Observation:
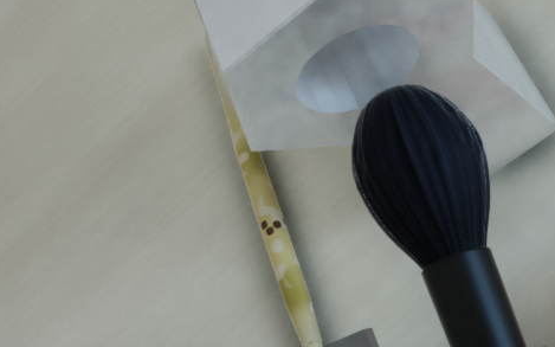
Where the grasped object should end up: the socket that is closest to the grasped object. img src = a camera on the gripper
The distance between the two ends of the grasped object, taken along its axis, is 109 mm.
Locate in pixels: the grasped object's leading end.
[390, 91]
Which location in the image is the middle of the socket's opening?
[358, 70]
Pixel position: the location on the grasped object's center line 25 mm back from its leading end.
[432, 199]
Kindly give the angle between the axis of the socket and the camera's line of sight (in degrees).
56
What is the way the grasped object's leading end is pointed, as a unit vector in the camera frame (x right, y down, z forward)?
[-0.31, -0.86, 0.40]
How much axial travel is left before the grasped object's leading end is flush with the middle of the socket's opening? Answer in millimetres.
4.8 mm
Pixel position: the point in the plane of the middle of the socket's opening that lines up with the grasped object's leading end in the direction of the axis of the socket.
[382, 74]
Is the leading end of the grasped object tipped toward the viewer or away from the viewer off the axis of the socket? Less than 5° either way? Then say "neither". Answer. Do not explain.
Toward
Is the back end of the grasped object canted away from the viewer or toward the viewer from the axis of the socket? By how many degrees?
11° away
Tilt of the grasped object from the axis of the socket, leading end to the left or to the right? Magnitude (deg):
5° right
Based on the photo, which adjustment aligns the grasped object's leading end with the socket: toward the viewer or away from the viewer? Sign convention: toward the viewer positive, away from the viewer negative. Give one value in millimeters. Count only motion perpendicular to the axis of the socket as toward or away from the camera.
5.6
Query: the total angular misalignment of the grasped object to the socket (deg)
12
